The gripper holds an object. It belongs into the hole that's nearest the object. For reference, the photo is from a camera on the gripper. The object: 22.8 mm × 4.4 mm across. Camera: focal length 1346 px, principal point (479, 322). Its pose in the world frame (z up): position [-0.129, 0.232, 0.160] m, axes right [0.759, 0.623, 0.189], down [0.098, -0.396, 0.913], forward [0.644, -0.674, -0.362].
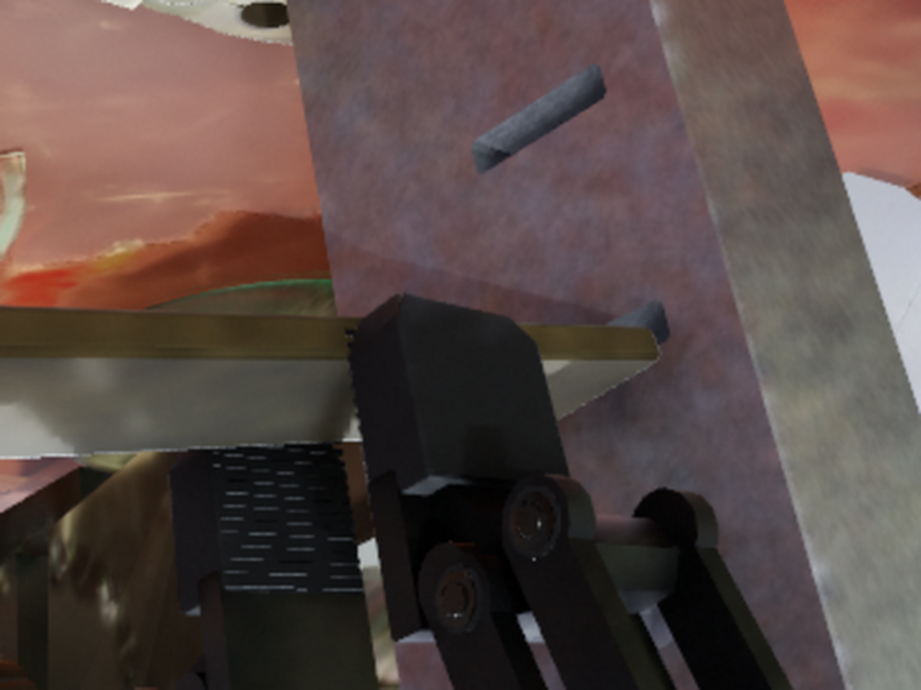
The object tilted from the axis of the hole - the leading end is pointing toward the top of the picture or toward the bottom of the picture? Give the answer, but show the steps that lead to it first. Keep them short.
Leading end at (594, 380)
50 mm back along its center line: (269, 384)
If it were straight, that would be at (283, 321)
The difference has a component of 65.3 px toward the bottom of the picture
At about 10.2 px/mm, that's 65.3 / 10.2 = 6.4 mm
Its back end leans asin(6.4 / 50) = 7° that way, so its leading end points toward the top of the picture
Answer: Up

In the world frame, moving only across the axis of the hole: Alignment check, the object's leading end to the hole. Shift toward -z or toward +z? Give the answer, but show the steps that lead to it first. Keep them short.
Move toward the bottom of the picture ≈ -3.3 mm, along [-0.07, -0.50, 0.86]
Move further from the camera ≈ 3.8 mm, along [-0.11, -0.86, -0.51]
z: -3.3 × 0.86 + 3.8 × -0.51 = -4.8 mm
Answer: -z

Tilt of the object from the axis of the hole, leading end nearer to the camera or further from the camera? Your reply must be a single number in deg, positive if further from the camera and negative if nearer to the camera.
-1

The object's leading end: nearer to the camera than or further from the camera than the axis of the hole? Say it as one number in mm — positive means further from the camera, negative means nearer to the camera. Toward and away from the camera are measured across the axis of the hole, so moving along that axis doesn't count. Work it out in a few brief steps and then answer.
Leading end at (594, 380), hole at (591, 353)
Gap along the axis ≈ 3.2 mm
Pushed straight in, it lands at (610, 383)
Its miss has a component of 23.7 px nearer to the camera
Scale that way ≈ 6.21 px/mm
Offset = 23.7 / 6.21 = 3.8 mm
Answer: -3.8

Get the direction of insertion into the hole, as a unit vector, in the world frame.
[0.99, -0.13, 0.00]

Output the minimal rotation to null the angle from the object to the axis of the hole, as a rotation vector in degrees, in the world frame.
[-1, -6, -4]

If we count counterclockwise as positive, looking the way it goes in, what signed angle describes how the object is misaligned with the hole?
4°

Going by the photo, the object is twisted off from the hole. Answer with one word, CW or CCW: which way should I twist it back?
CW

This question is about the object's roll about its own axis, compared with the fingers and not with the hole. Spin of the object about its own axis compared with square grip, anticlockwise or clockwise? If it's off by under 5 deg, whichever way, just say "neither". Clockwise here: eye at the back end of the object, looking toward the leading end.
neither

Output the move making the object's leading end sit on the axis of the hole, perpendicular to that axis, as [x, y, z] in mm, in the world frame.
[-0.2, -1.6, -4.7]

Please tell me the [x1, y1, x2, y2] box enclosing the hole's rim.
[519, 297, 671, 406]

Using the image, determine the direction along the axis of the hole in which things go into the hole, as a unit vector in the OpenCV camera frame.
[0.67, 0.15, 0.73]

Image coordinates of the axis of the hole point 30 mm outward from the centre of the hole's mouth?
(428, 318)

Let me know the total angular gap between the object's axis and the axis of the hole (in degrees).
7
